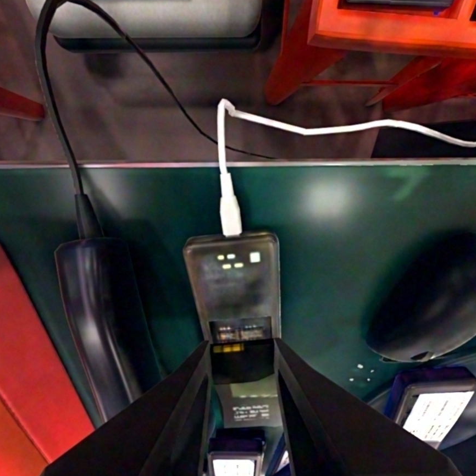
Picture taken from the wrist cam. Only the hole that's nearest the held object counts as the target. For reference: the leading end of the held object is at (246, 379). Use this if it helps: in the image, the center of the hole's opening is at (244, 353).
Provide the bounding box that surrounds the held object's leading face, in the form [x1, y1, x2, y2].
[206, 337, 279, 413]
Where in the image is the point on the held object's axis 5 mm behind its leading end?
(246, 386)
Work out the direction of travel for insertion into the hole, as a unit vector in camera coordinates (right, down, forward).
[0.00, -0.54, 0.84]
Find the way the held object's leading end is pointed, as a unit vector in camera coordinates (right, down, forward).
[0.01, -0.46, 0.89]
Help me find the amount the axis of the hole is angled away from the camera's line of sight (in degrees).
46.1
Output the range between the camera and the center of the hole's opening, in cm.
15.7 cm
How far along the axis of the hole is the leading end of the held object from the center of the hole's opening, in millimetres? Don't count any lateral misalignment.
24 mm
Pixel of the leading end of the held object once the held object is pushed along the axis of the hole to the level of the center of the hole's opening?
(245, 347)
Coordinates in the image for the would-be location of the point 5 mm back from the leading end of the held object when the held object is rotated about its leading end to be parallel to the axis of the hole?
(246, 387)
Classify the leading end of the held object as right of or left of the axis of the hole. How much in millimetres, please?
1 mm right
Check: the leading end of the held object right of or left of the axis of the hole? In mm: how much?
1 mm right
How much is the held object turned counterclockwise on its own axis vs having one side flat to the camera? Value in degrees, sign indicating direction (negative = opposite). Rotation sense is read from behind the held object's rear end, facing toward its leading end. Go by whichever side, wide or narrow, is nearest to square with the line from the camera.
4.7
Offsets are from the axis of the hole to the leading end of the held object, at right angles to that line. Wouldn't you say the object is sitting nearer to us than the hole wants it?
Yes
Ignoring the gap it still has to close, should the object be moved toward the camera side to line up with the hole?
No
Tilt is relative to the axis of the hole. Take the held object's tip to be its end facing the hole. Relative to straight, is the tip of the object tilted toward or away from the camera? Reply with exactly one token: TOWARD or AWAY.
AWAY
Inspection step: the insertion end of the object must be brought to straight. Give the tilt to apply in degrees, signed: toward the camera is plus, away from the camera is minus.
5.3°
